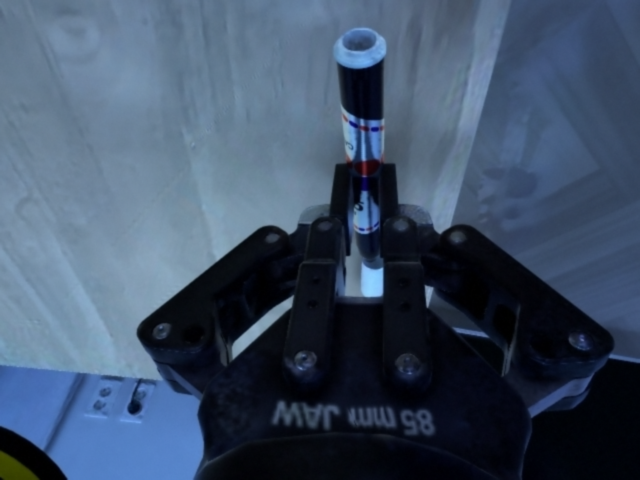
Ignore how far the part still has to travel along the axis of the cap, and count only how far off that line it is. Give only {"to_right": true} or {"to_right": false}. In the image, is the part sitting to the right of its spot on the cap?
{"to_right": false}
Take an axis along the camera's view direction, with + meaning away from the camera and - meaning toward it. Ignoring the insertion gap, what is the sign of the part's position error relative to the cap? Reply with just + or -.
-
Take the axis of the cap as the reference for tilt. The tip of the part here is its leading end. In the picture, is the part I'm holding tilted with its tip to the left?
No
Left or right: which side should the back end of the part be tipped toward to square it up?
Right
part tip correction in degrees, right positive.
-3
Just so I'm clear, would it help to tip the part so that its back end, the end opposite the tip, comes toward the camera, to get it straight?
No
